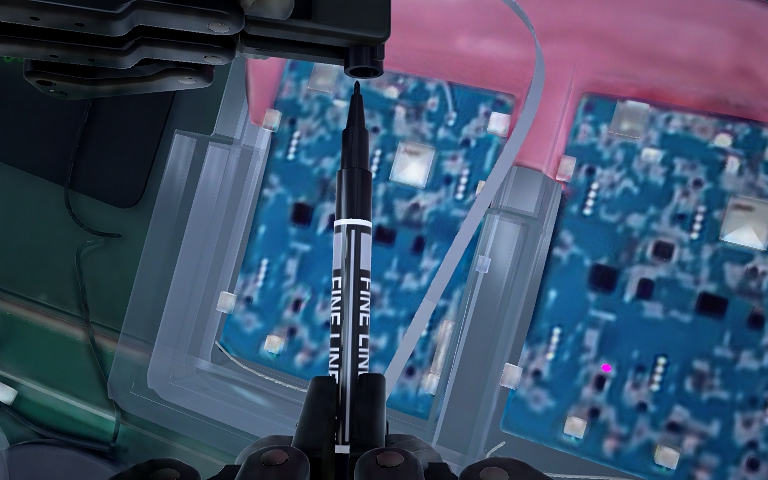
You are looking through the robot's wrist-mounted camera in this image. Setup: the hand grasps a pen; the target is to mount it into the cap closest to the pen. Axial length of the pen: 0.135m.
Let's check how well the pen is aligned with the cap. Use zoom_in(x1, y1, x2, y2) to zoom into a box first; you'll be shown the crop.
zoom_in(270, 50, 430, 210)
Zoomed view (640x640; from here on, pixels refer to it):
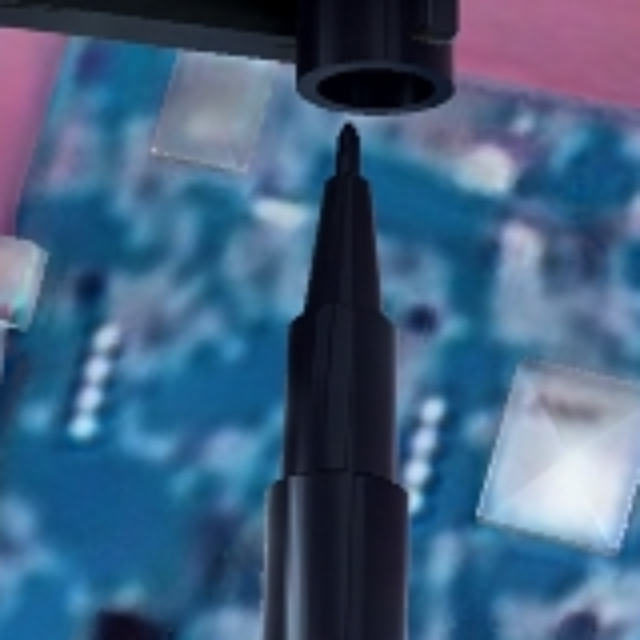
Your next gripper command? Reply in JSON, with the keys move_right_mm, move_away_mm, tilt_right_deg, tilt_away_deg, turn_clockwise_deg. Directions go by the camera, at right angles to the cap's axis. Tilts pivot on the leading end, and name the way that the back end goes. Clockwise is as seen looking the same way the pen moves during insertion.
{"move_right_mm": 1.7, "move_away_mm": 0.1, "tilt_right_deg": 0, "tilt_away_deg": 6, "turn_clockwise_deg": 0}
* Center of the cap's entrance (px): (375, 88)
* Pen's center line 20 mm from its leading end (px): (340, 401)
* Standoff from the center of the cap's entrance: 2.6 mm
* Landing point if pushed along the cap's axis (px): (350, 86)
